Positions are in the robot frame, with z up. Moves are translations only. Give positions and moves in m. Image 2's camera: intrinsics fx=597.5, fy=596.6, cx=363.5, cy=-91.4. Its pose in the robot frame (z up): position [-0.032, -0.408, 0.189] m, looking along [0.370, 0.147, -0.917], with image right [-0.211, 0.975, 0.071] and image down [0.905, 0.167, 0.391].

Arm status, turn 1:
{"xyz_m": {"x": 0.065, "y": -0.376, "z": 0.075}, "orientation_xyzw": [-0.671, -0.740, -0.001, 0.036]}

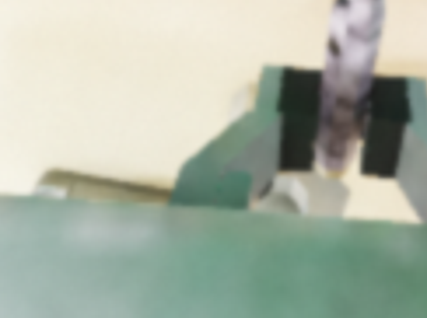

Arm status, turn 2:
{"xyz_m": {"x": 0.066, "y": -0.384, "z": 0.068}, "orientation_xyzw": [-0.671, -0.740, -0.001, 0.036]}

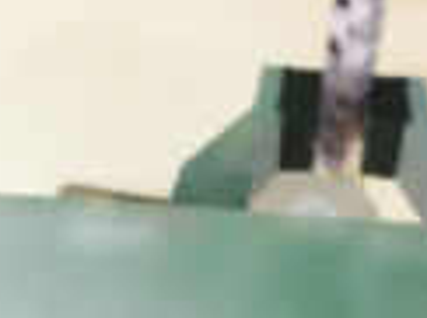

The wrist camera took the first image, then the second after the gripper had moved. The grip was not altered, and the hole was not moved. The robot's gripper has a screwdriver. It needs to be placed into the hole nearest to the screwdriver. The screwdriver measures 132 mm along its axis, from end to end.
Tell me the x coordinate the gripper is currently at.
0.066
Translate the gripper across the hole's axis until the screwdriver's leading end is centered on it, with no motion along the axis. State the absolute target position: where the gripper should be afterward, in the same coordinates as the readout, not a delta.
{"x": 0.068, "y": -0.385, "z": 0.074}
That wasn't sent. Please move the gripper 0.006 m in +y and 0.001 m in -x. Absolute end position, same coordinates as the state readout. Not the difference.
{"x": 0.065, "y": -0.378, "z": 0.068}
